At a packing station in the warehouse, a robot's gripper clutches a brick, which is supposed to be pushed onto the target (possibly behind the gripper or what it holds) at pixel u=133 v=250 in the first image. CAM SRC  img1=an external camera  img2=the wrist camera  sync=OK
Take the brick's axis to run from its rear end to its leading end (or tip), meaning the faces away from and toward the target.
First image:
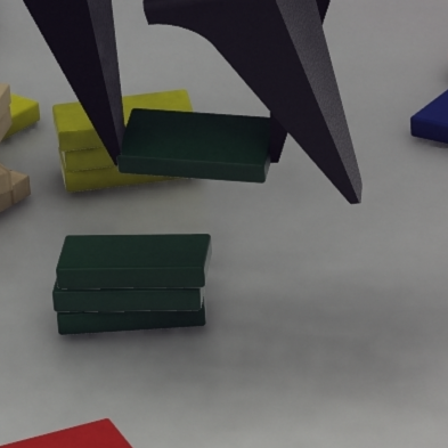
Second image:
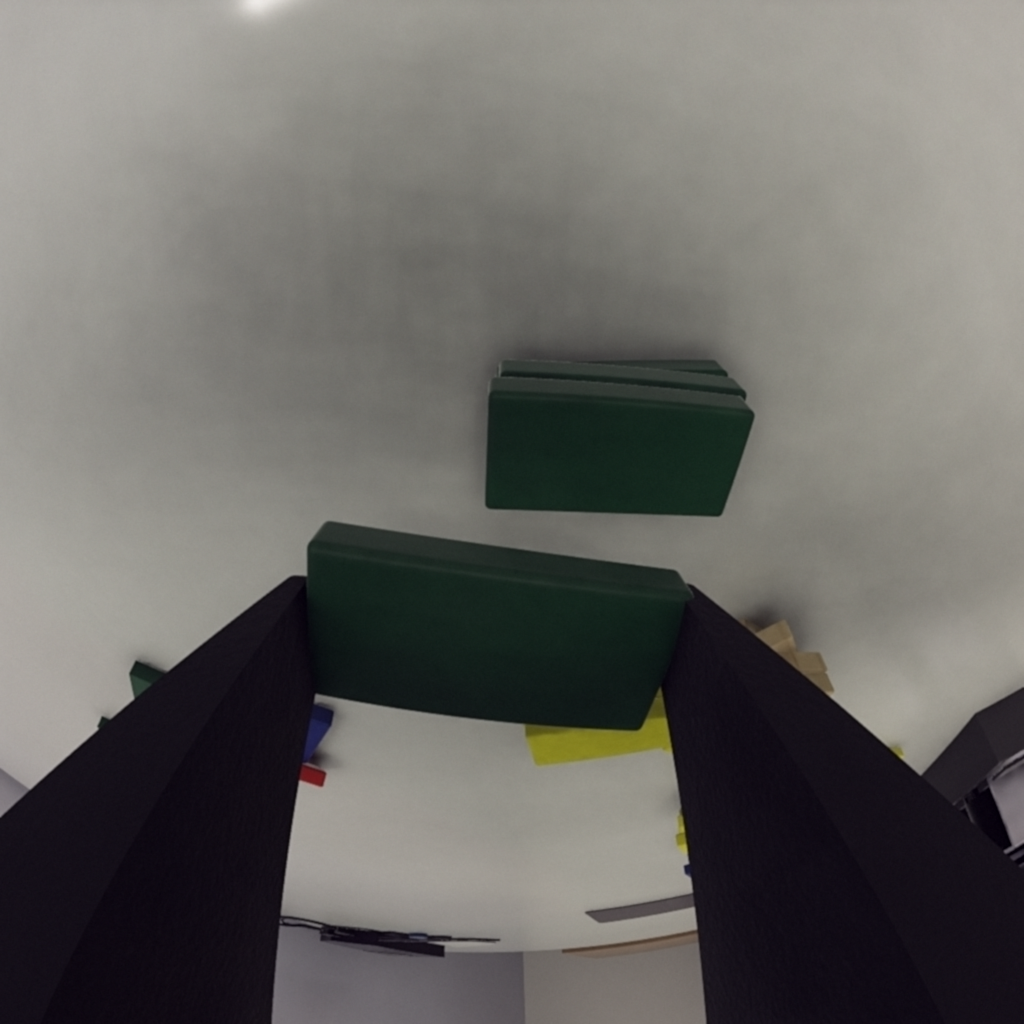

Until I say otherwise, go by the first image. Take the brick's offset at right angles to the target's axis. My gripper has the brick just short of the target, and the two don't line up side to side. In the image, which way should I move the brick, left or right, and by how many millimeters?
Left, 20.4 mm
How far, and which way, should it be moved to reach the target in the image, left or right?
20.4 mm left
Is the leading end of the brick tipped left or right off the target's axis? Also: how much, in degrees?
Right, 2°
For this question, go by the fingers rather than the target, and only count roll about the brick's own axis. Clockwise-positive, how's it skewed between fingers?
+7°
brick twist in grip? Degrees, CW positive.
+7°
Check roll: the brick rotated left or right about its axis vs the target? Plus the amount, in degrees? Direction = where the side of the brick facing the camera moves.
Left, 7°
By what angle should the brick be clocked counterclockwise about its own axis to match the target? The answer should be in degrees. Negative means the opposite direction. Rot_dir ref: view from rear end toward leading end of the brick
7
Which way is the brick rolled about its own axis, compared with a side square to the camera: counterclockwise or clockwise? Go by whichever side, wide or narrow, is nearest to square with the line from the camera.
Clockwise
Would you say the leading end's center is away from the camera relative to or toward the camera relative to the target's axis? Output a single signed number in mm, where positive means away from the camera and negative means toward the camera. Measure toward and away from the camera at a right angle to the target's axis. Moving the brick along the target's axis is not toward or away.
4.2
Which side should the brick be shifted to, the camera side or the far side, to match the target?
The camera side, 4.2 mm.
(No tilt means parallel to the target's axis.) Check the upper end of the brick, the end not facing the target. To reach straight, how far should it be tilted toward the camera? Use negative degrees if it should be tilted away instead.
-16°
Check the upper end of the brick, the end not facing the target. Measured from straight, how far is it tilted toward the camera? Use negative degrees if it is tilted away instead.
16°
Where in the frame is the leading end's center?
(198, 154)
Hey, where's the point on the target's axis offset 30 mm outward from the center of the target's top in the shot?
(125, 154)
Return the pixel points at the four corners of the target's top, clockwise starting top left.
(64, 233), (211, 231), (204, 267), (54, 268)
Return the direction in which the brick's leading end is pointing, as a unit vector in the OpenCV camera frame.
[0.10, 0.71, 0.69]
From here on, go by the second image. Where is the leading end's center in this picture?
(492, 621)
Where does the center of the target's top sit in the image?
(621, 462)
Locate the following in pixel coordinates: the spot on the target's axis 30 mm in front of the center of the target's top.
(669, 606)
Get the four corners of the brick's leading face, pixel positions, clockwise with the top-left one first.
(323, 516), (679, 567), (631, 699), (324, 662)
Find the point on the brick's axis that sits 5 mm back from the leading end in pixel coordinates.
(492, 646)
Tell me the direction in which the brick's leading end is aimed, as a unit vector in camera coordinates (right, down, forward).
[-0.03, -0.37, 0.93]
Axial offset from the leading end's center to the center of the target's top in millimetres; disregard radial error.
26.3 mm
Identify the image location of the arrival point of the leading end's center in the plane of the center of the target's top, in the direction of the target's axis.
(493, 494)
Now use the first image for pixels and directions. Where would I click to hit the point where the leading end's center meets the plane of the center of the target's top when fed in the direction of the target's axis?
(204, 237)
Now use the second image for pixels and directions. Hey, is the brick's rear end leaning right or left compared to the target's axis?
Right
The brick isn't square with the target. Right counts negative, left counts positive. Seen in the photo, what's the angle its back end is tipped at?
-4°
